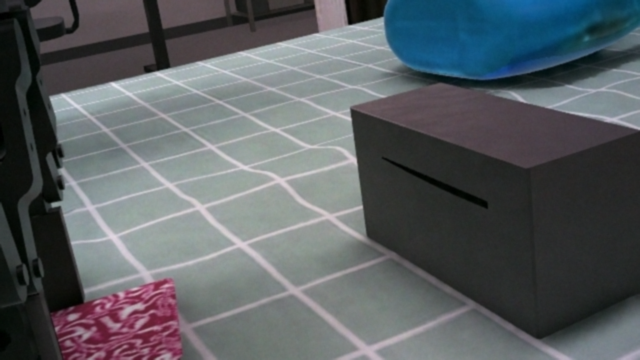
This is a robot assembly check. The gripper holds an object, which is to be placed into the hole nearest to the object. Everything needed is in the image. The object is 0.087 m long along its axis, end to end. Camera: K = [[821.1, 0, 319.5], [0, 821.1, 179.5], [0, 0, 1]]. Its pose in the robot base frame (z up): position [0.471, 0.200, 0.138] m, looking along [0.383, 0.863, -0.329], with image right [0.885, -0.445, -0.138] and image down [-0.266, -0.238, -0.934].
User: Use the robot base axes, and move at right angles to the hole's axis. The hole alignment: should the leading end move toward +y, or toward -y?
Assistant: -y
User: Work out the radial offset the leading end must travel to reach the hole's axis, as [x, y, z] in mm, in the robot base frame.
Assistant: [0.0, -24.3, 27.6]
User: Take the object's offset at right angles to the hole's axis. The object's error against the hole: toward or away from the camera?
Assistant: Away
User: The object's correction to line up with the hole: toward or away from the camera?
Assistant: Toward
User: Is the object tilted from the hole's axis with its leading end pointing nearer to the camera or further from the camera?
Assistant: Nearer
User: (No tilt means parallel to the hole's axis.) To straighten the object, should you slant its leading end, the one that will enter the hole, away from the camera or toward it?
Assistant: away
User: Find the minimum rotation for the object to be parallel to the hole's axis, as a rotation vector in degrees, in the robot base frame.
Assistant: [0, 5, 14]
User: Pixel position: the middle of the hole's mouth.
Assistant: x=429, y=180
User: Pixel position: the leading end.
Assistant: x=178, y=313
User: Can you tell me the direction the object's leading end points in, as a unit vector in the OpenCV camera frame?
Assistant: [0.95, -0.28, 0.13]
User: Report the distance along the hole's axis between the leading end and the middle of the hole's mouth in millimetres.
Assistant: 80.4 mm
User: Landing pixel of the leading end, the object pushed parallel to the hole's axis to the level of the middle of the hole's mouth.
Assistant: x=398, y=238
